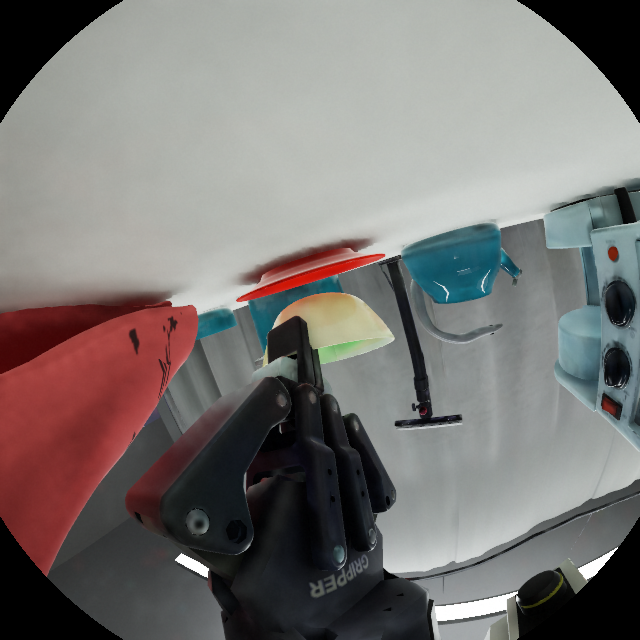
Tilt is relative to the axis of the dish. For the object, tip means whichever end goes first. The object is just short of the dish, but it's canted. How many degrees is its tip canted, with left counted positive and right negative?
-5°
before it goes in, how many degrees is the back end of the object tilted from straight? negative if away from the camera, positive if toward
+22°
